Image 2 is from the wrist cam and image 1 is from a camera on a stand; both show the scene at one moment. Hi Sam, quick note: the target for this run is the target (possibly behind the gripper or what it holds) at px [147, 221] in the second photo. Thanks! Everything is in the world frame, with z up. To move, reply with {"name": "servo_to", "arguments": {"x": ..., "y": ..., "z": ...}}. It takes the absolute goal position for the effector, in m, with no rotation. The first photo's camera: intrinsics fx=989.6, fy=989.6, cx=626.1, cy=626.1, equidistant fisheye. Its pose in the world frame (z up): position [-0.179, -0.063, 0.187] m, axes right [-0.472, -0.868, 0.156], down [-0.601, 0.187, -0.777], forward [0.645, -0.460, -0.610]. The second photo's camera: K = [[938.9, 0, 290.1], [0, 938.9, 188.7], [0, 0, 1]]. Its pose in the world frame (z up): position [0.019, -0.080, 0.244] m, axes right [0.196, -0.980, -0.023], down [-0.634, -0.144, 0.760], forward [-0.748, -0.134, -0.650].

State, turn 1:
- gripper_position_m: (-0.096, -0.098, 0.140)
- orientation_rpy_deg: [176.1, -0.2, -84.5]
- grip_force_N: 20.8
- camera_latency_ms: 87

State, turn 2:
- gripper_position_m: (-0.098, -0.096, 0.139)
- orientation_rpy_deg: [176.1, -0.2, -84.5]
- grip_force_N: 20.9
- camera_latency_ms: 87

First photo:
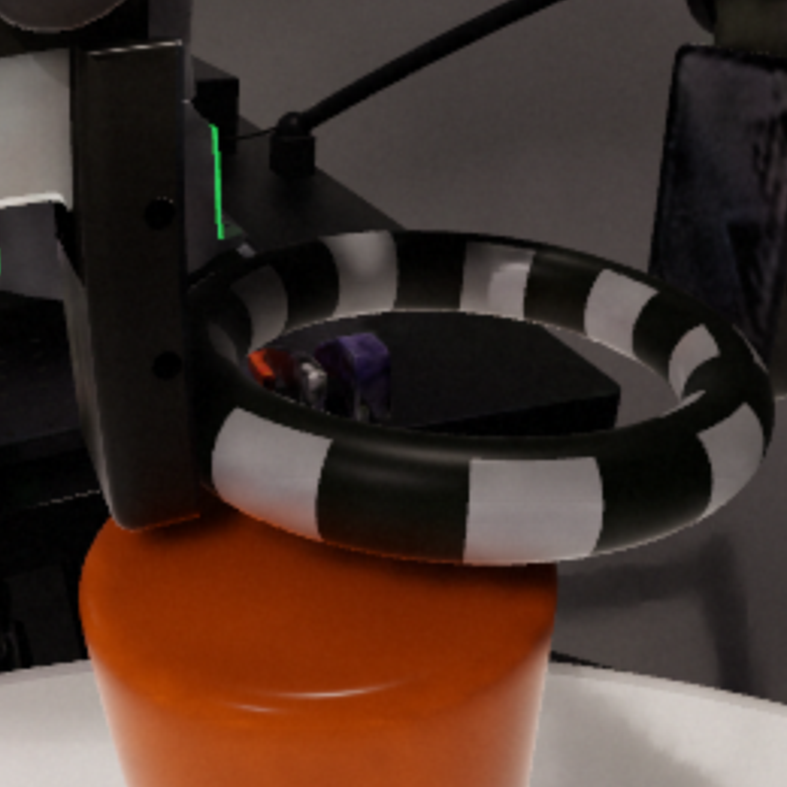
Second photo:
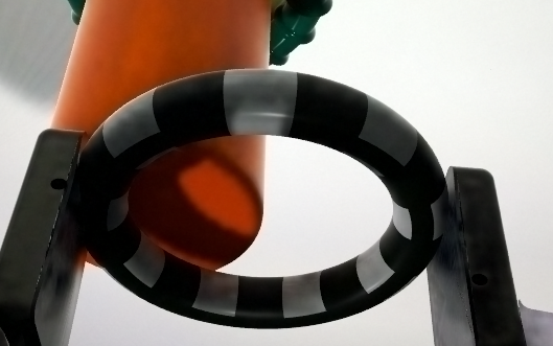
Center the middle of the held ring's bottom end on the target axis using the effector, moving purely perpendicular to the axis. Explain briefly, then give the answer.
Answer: Now at (-0.098, -0.096, 0.139)
Move by (-0.015, 0.018, 0.000)
x: -0.098 - 0.015 = -0.113
y: -0.096 + 0.018 = -0.078
z: 0.139 + 0.000 = 0.139
So: {"name": "servo_to", "arguments": {"x": -0.113, "y": -0.078, "z": 0.139}}
